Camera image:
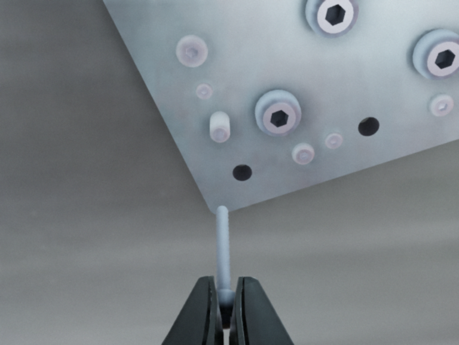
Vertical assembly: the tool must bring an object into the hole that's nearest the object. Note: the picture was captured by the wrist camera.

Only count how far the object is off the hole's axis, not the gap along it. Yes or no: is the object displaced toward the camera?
No

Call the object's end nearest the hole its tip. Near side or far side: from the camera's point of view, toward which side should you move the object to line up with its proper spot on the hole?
Near side

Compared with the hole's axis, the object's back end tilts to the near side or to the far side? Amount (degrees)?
1° to the near side

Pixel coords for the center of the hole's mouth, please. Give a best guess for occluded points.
(242, 172)

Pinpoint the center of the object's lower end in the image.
(222, 209)

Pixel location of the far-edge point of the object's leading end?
(222, 214)

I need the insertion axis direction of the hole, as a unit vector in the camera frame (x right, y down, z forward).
[-0.02, -0.52, 0.85]

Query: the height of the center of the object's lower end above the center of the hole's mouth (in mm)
14

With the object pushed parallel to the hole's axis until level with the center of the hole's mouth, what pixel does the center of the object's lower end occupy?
(221, 182)
